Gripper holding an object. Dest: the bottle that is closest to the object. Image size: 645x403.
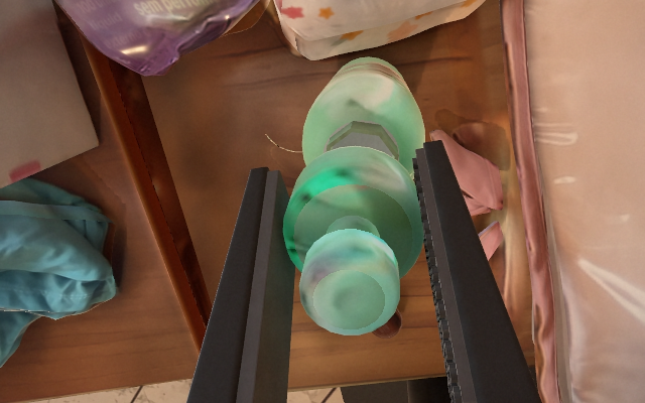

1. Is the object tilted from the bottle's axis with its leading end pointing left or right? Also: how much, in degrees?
1.2° left

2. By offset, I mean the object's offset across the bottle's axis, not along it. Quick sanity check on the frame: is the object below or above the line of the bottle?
Above

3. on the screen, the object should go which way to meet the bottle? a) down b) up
a

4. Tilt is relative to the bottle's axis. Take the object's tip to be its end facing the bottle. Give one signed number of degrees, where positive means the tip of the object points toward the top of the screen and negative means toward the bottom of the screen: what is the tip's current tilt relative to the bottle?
5.3

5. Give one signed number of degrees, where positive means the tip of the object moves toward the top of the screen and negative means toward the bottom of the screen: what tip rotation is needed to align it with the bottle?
-5.3

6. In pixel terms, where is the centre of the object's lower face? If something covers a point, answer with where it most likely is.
(354, 206)

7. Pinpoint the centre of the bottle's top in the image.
(360, 165)

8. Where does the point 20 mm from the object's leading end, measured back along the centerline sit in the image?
(352, 243)

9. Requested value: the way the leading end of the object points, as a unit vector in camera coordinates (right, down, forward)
[0.08, -0.42, 0.91]

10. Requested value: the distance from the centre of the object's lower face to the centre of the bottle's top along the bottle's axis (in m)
0.0533

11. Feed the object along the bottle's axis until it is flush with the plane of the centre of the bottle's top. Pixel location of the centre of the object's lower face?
(361, 156)
